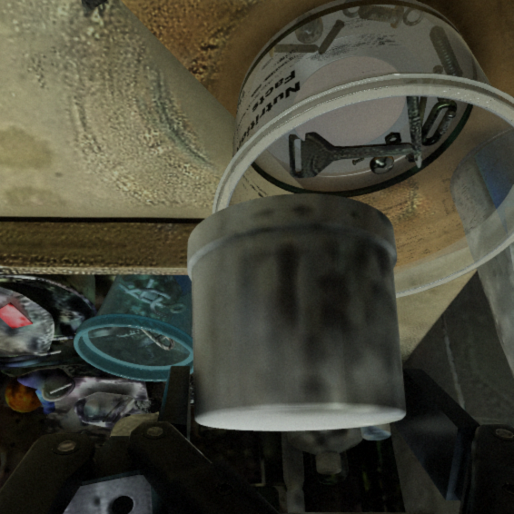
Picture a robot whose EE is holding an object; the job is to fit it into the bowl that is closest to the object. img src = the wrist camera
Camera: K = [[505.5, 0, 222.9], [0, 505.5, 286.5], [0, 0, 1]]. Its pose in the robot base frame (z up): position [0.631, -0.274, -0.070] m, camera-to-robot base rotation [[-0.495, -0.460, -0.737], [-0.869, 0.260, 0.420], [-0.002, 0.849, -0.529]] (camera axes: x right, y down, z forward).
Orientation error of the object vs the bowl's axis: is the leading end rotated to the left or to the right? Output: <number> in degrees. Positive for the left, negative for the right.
-2
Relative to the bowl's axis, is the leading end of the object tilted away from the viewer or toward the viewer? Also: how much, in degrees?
Toward, 11°
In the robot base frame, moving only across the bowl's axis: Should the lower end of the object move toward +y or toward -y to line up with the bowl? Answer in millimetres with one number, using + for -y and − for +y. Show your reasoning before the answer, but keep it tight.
Move to the right ≈ 29.2 mm, along [-0.26, -0.97, 0.00]
Move away from the viewer ≈ 7.8 mm, along [-0.97, 0.26, 0.00]
y: 29.2 × -0.97 + 7.8 × 0.26 = -26.3 mm
Final answer: +26.3
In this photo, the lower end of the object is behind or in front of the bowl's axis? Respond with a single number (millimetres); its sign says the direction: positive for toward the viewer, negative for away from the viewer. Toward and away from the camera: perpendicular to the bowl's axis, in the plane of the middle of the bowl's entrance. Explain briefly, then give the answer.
Leading end at x=288, y=247, bowl at x=370, y=223
Gap along the axis ≈ 10.9 mm
Pushed straight in, it lands at x=286, y=222
Its miss has a component of 13.5 px toward the viewer
Scale that way ≈ 1.72 px/mm
Offset = 13.5 / 1.72 = 7.8 mm
Final answer: +7.8
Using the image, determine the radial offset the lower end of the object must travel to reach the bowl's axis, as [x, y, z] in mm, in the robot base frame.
[-15.0, -26.2, 0.0]
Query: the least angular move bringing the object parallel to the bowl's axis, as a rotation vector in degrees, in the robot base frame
[5, 10, 0]
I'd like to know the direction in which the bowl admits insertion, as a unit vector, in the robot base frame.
[0.00, 0.00, -1.00]
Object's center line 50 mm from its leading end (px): x=297, y=391
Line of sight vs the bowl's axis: 53°
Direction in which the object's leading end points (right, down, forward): [-0.01, -0.93, 0.36]
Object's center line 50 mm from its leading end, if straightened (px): x=299, y=382
